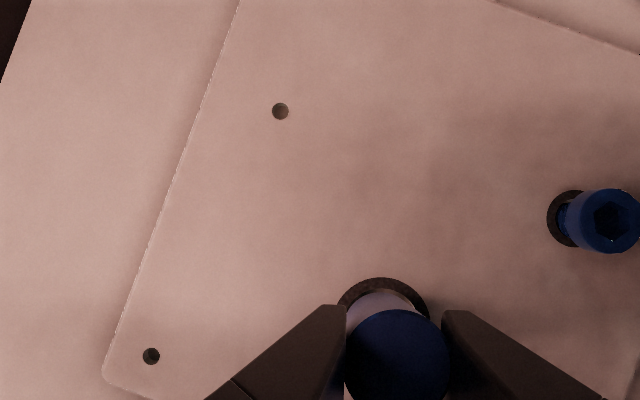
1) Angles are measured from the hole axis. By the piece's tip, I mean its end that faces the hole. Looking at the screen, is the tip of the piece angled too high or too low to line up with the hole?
Too low
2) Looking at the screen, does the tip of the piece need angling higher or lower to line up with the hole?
Higher
